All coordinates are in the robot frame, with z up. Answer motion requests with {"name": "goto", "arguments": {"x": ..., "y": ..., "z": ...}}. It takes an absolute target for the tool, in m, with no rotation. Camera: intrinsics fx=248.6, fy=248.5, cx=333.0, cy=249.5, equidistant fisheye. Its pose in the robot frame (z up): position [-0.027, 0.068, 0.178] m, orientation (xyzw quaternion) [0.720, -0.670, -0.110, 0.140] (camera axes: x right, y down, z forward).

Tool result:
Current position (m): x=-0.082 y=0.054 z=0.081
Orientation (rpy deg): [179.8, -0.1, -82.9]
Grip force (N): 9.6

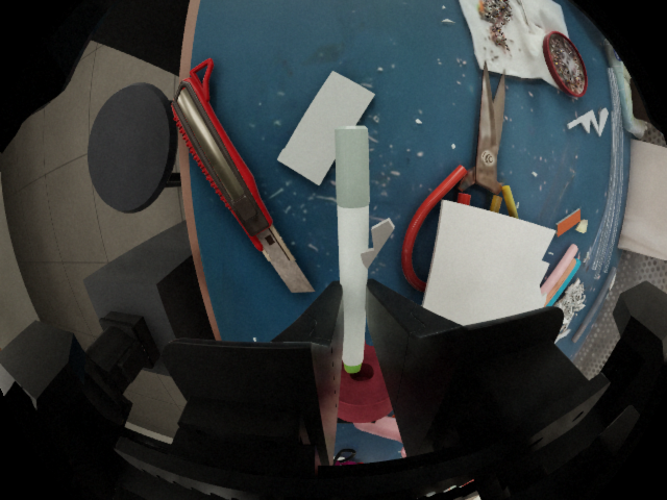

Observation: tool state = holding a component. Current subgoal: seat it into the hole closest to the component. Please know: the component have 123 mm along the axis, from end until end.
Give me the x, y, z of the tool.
x=-0.082 y=0.054 z=0.081

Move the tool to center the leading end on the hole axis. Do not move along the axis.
{"name": "goto", "arguments": {"x": -0.081, "y": 0.049, "z": 0.081}}

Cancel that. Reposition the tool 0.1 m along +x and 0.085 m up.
{"name": "goto", "arguments": {"x": 0.018, "y": 0.054, "z": 0.166}}

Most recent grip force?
9.6 N
